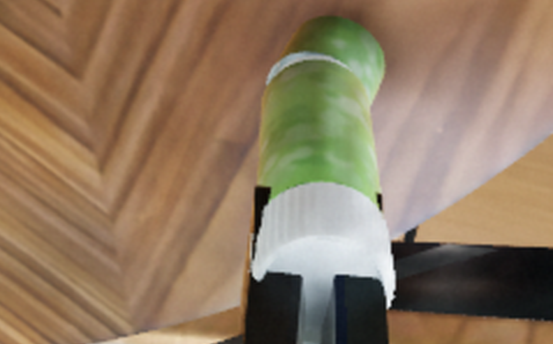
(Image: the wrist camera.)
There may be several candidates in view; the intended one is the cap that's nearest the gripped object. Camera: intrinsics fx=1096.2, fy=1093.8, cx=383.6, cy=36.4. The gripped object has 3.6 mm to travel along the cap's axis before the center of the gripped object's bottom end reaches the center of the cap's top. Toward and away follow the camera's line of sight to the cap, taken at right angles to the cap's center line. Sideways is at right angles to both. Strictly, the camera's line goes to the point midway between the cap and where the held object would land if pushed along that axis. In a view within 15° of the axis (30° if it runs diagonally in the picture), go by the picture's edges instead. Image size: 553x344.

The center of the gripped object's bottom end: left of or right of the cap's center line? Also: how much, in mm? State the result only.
Left, 0.3 mm

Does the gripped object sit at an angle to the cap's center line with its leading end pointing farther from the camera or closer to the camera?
Farther

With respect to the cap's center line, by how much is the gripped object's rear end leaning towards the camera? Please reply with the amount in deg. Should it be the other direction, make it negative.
13

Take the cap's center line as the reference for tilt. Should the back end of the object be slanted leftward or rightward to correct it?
It should be slanted leftward.

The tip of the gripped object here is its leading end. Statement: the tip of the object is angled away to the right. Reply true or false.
false
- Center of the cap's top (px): x=324, y=81
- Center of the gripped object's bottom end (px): x=315, y=95
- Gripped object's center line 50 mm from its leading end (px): x=318, y=274
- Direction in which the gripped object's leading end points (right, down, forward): [-0.06, -0.42, 0.90]
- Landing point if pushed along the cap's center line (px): x=320, y=83
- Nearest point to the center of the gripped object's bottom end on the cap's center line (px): x=318, y=93
